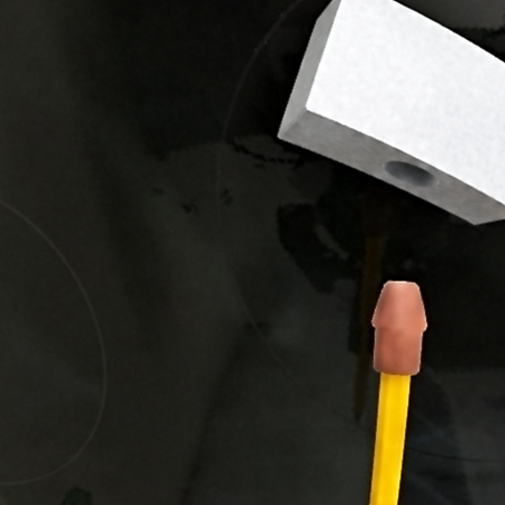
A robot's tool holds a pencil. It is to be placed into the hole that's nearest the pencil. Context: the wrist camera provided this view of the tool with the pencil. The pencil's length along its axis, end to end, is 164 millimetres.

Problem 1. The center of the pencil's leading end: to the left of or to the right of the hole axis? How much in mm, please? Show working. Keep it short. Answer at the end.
Leading end at (401, 282), hole at (410, 174)
Gap along the axis ≈ 29.4 mm
Pushed straight in, it lands at (430, 176)
Its miss has a component of 20.0 px right
Scale that way ≈ 3.97 px/mm
Offset = 20.0 / 3.97 = 5.0 mm
So: 5.0 mm right

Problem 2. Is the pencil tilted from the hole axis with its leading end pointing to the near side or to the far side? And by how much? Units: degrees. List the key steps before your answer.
If it were straight, the pencil would be seen about 78° from end-on
It's seen about 93° from end-on
Its tail end leans 93 - 78 = 15° to the far side, so its leading end points to the near side
So: 15° to the near side

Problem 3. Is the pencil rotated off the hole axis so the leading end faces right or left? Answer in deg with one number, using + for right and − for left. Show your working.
Leading end at (401, 282)
50 mm back along its center line: (386, 471)
If it were straight, that would be at (343, 475)
The difference has a component of 42.6 px right
At about 3.87 px/mm, that's 42.6 / 3.87 = 11.0 mm
Its tail end leans asin(11.0 / 50) = 13° that way, so its leading end points left
So: -13

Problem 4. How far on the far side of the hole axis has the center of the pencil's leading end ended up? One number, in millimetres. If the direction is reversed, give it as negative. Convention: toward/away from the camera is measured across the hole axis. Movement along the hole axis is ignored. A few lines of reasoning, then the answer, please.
Leading end at (401, 282), hole at (410, 174)
Gap along the axis ≈ 29.4 mm
Pushed straight in, it lands at (430, 176)
Its miss has a component of 3.4 px to the near side
Scale that way ≈ 1.44 px/mm
Offset = 3.4 / 1.44 = 2.4 mm
So: -2.4
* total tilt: 20°
